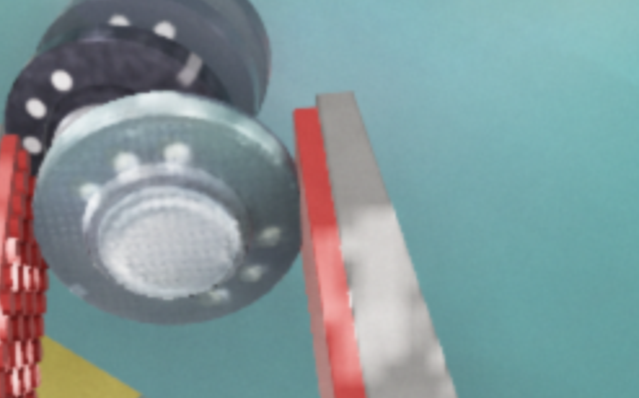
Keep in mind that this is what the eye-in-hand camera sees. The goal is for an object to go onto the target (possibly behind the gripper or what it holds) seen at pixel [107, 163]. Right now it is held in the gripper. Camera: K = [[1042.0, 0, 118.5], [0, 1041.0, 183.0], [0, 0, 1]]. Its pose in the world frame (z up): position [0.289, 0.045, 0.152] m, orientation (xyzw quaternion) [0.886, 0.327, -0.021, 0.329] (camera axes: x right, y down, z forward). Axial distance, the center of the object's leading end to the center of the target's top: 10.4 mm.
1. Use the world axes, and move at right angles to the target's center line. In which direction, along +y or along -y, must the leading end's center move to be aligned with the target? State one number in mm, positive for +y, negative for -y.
-8.5

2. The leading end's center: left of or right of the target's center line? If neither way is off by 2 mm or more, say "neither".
right

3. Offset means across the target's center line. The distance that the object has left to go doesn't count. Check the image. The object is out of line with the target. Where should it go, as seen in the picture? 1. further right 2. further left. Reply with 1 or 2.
2

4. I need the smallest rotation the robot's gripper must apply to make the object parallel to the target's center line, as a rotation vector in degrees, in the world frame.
[6, -9, 0]

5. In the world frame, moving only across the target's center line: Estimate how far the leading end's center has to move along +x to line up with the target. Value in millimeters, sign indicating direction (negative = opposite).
-7.8

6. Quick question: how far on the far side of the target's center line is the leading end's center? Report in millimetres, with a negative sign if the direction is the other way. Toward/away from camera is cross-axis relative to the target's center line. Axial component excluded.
-5.7

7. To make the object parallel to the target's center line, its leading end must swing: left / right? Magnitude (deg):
right, 11°

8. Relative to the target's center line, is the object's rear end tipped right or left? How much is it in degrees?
right, 11°

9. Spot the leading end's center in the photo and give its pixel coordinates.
(168, 203)

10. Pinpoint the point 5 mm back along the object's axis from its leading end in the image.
(167, 226)

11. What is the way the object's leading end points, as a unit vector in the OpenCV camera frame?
[0.06, -0.59, 0.80]

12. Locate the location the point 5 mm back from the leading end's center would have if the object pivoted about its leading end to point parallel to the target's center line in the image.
(160, 225)

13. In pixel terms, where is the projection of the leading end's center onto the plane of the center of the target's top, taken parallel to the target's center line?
(183, 161)
